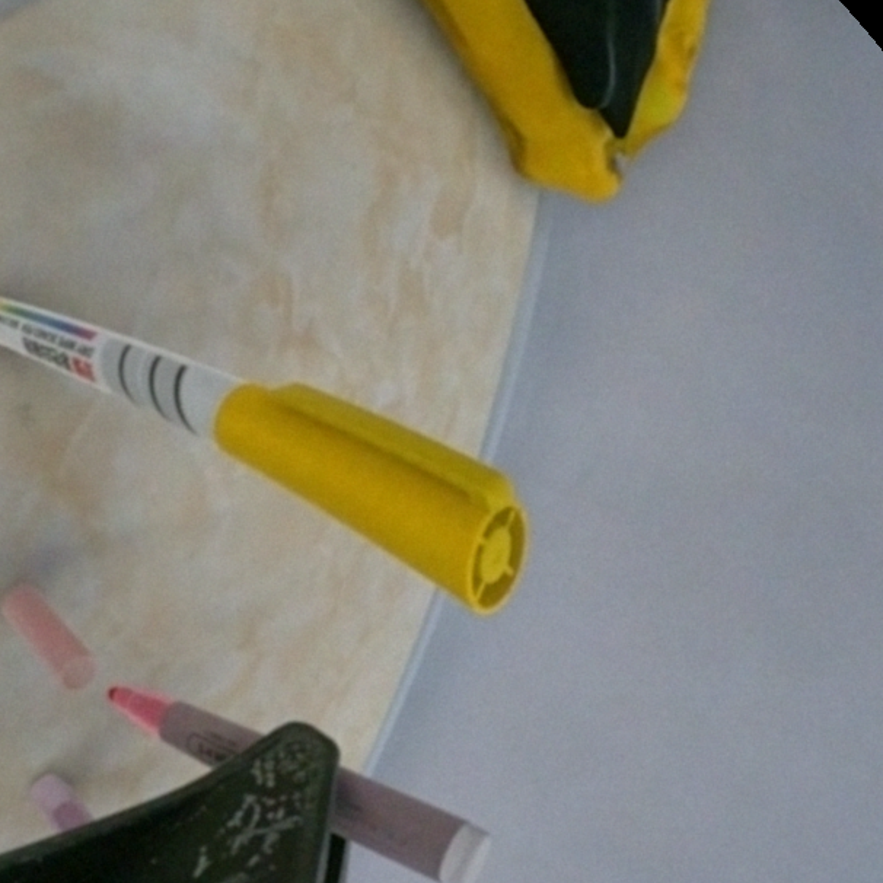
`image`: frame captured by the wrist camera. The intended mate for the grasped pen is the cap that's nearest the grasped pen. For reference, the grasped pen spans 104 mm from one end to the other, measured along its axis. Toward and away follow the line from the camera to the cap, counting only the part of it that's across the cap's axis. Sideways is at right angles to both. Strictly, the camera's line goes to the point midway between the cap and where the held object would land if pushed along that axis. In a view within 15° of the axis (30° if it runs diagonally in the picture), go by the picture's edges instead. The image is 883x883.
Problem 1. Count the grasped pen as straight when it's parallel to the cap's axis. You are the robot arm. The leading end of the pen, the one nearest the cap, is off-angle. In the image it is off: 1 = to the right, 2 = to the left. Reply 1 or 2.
2
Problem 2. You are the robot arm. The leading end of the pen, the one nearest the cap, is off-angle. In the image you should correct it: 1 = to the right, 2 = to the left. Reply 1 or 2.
1
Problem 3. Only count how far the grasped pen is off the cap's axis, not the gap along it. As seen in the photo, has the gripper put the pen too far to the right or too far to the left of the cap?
It has put it too far to the right.
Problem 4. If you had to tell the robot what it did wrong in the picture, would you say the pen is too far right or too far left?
I'd say it's too far right.
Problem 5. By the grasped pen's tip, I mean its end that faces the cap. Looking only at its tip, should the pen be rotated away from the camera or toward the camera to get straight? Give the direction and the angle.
Toward the camera, 11°
